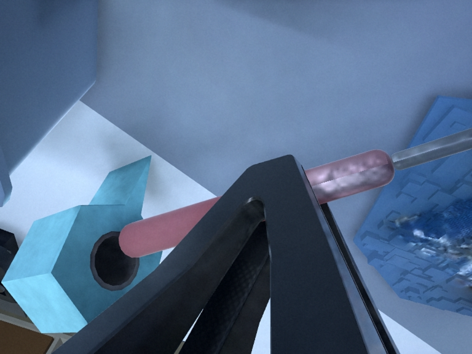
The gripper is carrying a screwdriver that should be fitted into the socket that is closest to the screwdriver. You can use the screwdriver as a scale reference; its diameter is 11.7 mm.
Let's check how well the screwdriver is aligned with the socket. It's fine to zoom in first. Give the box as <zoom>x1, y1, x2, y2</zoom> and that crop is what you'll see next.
<zoom>40, 170, 190, 320</zoom>
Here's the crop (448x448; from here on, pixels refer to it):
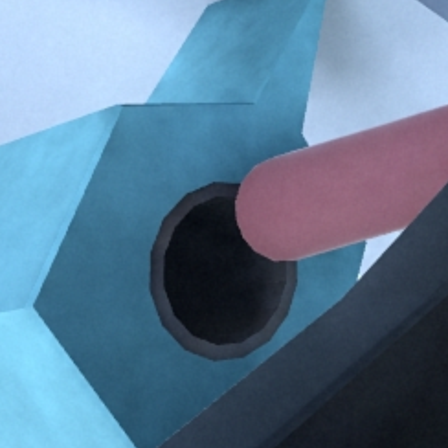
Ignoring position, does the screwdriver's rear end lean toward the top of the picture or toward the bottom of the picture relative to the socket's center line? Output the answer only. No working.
up
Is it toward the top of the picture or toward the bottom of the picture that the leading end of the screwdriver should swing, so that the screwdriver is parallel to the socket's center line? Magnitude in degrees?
3° up
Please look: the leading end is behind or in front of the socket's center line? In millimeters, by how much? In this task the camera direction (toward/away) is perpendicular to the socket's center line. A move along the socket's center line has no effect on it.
5.2 mm behind
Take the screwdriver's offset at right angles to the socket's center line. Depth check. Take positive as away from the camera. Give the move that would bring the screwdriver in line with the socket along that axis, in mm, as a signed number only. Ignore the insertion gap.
-5.2
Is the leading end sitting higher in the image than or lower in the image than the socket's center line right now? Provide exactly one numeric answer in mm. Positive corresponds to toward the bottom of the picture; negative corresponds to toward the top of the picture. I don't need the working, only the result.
-5.1
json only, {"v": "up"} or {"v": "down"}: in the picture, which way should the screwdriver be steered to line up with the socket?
{"v": "down"}
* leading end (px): [268, 213]
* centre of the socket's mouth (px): [228, 268]
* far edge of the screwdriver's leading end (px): [305, 206]
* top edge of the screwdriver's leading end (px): [259, 166]
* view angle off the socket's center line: 38°
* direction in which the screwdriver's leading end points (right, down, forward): [-0.82, 0.30, 0.48]
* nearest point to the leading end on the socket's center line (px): [237, 267]
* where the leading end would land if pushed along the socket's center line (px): [260, 215]
